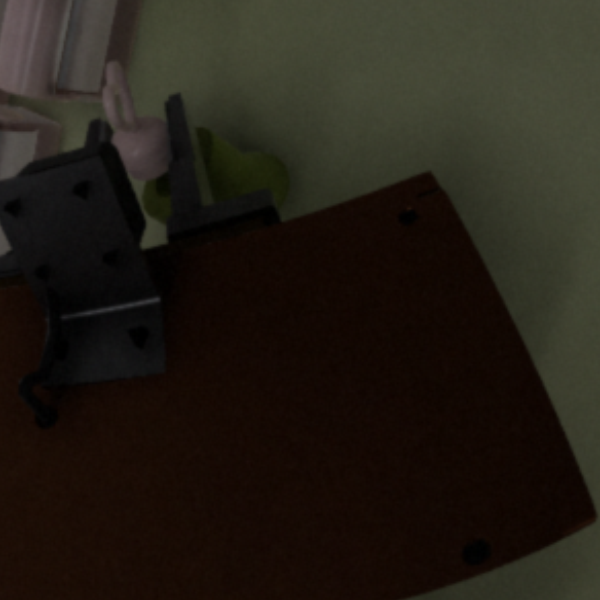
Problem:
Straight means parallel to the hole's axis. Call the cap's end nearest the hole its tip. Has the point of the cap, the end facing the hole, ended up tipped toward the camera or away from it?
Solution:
Away from it

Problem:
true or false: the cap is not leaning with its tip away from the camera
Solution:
false

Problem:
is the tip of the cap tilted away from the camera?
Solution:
yes

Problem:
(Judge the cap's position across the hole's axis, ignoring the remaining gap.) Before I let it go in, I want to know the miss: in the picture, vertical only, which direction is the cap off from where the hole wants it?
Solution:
Down

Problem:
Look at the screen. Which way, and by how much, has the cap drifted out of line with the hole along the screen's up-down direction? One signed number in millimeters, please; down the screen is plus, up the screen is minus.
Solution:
+2 mm

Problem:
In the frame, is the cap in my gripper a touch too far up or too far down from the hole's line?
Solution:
down

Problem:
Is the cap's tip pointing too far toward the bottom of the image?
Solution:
Yes

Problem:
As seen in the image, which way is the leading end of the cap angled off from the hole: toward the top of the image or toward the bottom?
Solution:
bottom

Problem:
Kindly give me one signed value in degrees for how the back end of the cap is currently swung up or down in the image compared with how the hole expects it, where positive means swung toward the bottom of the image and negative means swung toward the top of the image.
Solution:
-22°
